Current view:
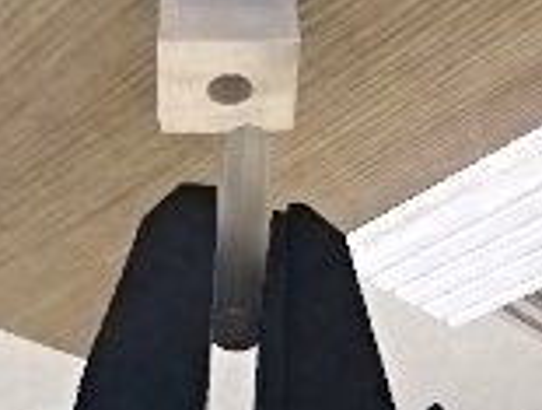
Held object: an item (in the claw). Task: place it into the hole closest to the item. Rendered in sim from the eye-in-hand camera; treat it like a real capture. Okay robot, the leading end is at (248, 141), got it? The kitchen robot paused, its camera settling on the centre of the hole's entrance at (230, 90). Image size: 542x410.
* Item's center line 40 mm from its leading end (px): (239, 287)
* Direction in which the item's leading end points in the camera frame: [0.02, -0.41, 0.91]
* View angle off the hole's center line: 48.3°
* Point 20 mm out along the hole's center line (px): (233, 166)
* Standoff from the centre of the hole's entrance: 13 mm
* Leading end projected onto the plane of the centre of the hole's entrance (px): (245, 92)
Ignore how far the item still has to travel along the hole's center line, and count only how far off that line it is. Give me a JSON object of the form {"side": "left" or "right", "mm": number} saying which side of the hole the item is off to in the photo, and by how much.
{"side": "right", "mm": 3}
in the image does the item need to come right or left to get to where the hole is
left
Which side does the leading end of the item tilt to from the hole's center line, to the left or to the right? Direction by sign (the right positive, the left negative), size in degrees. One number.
+4.3
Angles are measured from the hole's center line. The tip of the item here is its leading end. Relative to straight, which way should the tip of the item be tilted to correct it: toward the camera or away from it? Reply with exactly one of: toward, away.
toward
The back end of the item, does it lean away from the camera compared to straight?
No
